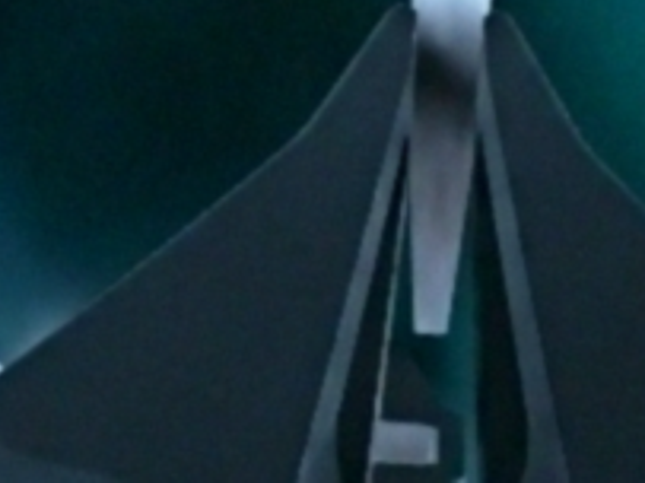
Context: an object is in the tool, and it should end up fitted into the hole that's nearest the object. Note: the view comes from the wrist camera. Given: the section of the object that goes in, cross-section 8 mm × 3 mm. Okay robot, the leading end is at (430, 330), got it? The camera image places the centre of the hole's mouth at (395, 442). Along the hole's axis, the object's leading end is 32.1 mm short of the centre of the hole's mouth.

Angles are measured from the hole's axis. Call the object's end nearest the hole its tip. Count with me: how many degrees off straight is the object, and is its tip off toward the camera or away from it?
5 degrees, away from the camera.

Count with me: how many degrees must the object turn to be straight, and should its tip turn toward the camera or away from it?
5 degrees, toward the camera.

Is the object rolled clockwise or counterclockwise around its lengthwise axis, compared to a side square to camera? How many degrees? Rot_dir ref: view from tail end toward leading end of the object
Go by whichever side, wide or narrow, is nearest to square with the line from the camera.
1° counterclockwise

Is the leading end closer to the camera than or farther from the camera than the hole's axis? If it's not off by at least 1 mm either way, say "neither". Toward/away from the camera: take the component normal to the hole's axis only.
Farther

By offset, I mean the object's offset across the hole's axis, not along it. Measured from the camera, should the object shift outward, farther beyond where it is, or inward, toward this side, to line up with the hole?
Inward

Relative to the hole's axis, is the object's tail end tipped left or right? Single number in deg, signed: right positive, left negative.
-3

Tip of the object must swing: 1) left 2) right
1

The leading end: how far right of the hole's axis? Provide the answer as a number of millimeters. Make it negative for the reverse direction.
3.2

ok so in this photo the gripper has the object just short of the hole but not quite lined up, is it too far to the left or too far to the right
too far to the right

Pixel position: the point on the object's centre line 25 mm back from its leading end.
(435, 242)

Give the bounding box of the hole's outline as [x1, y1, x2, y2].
[357, 421, 432, 463]

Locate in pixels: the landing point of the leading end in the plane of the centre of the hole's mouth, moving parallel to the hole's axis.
(415, 425)

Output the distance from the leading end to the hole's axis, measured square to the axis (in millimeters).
5.7
